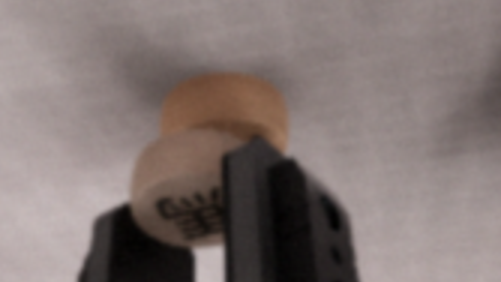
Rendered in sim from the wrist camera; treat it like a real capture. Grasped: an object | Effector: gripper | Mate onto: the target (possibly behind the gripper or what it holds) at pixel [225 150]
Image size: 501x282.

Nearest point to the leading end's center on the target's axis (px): (225, 169)
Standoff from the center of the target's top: 4.2 mm
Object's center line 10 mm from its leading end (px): (198, 212)

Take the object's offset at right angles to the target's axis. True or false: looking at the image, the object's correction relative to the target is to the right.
True

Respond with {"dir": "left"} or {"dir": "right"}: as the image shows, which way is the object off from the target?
{"dir": "left"}
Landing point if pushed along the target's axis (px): (198, 149)
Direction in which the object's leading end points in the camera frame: [-0.05, -0.79, 0.61]

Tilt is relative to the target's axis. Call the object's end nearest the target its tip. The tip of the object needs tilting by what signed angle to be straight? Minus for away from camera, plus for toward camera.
+12°

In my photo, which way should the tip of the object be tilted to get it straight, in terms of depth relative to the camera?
Toward the camera
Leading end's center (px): (198, 168)
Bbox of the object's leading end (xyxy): [133, 126, 263, 206]
